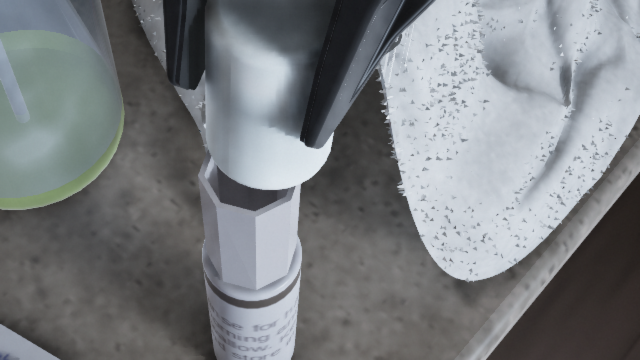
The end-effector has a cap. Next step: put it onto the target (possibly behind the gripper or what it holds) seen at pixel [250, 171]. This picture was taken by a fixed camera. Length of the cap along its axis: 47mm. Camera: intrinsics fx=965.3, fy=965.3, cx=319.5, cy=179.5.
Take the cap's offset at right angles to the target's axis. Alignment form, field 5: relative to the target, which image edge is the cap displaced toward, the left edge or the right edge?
Right edge
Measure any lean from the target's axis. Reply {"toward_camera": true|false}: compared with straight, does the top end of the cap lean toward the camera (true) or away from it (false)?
{"toward_camera": false}
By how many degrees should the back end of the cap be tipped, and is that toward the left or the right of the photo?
2°, toward the left.
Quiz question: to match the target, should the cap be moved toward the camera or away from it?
Toward it
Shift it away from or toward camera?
Toward
